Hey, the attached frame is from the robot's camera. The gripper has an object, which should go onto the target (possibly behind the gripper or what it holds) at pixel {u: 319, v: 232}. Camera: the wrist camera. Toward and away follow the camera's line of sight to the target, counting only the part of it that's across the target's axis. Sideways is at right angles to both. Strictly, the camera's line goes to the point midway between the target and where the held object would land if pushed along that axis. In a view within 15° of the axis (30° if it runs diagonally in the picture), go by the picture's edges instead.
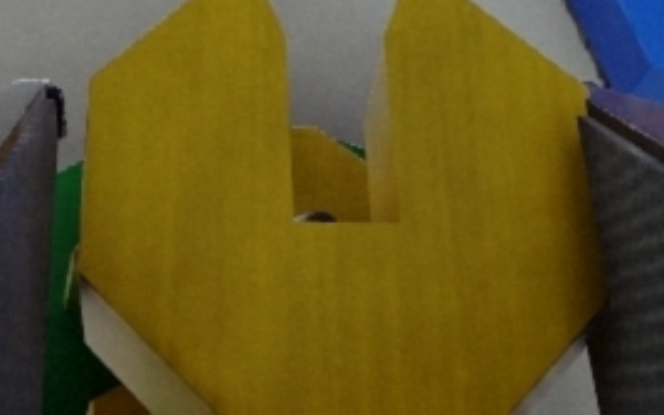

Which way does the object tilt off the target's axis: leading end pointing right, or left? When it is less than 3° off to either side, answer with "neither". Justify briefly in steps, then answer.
Leading end at x=326, y=254
10 mm back along its center line: x=339, y=194
If it were straight, that would be at x=357, y=200
The difference has a component of 18.7 px left
At about 14.54 px/mm, that's 18.7 / 14.54 = 1.3 mm
Its tail end leans asin(1.3 / 10) = 7° that way, so its leading end points right
=> Right

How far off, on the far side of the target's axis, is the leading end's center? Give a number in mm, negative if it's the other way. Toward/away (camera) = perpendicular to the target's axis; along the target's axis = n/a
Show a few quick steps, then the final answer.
Leading end at x=326, y=254, target at x=319, y=232
Gap along the axis ≈ 4.6 mm
Pushed straight on, it lands at x=314, y=276
Its miss has a component of 41.0 px towards the camera
Scale that way ≈ 11.46 px/mm
Offset = 41.0 / 11.46 = 3.6 mm
=> -3.6
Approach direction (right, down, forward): [-0.11, 0.57, 0.81]
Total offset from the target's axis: 3.8 mm
